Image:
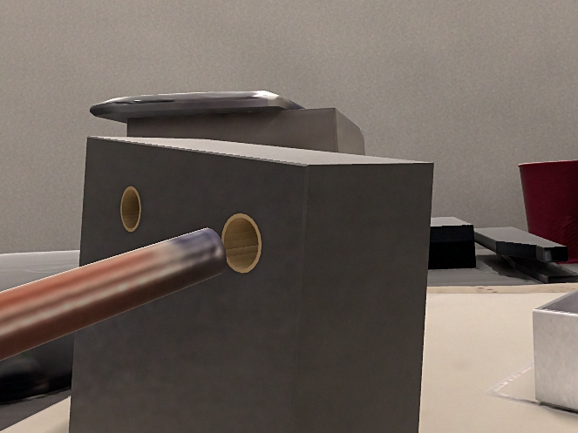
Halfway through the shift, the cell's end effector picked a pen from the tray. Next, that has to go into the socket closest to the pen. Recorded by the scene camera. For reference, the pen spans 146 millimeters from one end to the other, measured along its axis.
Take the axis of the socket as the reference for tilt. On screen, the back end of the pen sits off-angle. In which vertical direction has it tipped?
Down

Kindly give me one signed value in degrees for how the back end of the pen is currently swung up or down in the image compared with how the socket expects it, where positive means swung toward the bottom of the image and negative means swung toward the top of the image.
+10°

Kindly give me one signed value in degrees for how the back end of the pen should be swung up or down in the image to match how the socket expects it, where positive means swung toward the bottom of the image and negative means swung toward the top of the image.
-10°

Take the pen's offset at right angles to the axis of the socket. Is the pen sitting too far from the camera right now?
No

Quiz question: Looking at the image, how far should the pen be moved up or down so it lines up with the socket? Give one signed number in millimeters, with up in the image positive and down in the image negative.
+0.8 mm

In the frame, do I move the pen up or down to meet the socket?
up

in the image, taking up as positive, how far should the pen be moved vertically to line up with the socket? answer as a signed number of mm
+0.8 mm
